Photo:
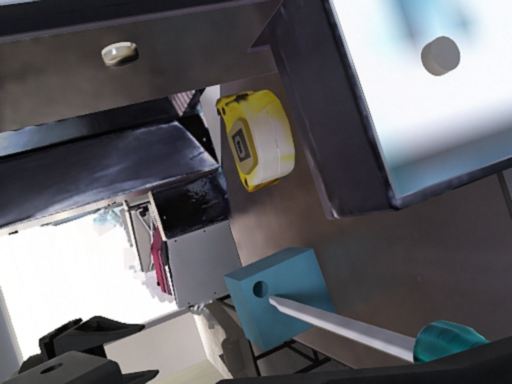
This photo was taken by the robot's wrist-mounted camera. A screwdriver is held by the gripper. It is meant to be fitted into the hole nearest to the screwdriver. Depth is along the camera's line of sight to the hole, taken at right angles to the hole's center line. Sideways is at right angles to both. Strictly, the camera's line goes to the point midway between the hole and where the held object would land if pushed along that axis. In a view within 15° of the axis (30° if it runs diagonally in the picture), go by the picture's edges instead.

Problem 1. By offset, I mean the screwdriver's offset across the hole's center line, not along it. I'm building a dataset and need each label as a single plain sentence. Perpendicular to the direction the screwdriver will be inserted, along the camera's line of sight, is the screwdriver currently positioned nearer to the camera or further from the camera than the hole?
It is positioned further from the camera.

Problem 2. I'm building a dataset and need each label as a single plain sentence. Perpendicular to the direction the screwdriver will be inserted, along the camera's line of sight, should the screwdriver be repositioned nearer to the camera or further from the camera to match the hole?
It should be repositioned nearer to the camera.
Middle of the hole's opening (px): x=260, y=289
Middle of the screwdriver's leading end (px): x=270, y=300
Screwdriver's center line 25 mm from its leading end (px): x=287, y=307
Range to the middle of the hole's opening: 26.5 cm
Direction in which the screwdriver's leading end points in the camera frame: [-0.34, 0.09, 0.94]
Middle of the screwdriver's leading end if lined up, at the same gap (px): x=262, y=290
